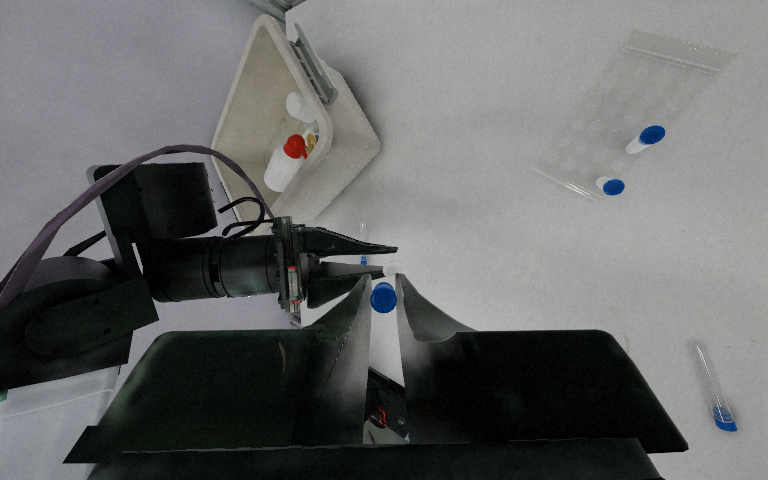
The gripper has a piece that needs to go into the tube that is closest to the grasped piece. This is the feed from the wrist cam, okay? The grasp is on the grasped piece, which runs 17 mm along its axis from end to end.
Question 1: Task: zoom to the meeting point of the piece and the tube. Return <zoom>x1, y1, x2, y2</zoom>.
<zoom>340, 230, 440, 330</zoom>
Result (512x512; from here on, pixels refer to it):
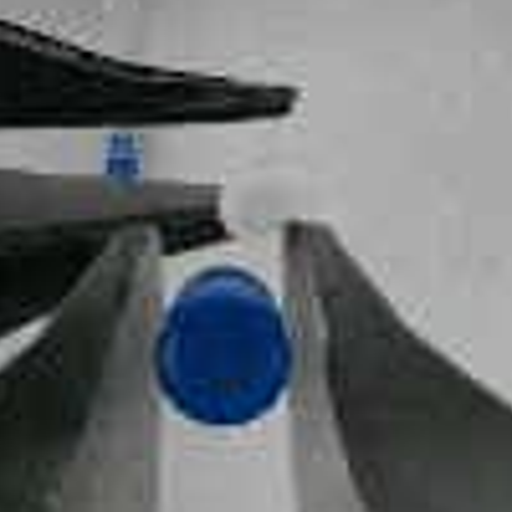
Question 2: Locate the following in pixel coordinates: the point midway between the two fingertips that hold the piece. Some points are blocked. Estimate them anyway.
(224, 211)
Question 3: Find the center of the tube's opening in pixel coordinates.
(264, 205)
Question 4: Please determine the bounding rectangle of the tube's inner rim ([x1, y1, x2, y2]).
[221, 163, 307, 248]
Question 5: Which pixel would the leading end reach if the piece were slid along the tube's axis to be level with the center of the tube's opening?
(229, 245)
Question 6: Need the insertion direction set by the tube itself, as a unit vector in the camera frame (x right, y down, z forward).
[0.02, -0.06, 1.00]
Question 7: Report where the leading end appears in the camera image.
(224, 312)
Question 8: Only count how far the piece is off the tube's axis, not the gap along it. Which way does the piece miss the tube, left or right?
left
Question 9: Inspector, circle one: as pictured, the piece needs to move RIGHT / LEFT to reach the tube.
Right
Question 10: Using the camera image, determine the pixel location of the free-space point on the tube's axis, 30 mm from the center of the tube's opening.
(267, 255)
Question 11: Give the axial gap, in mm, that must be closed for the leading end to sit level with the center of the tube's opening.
Can't tell exactly from nearly end-on: roughly 28 to 46 mm. A look from the side would help.
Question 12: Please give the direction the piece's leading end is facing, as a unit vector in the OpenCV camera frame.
[0.01, -0.07, 1.00]
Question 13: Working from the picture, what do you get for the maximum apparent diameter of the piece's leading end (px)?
103
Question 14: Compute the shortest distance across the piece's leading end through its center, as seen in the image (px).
100
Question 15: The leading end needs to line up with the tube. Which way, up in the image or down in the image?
Up
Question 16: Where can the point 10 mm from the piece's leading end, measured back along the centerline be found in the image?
(223, 340)
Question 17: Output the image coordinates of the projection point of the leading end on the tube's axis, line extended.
(268, 263)
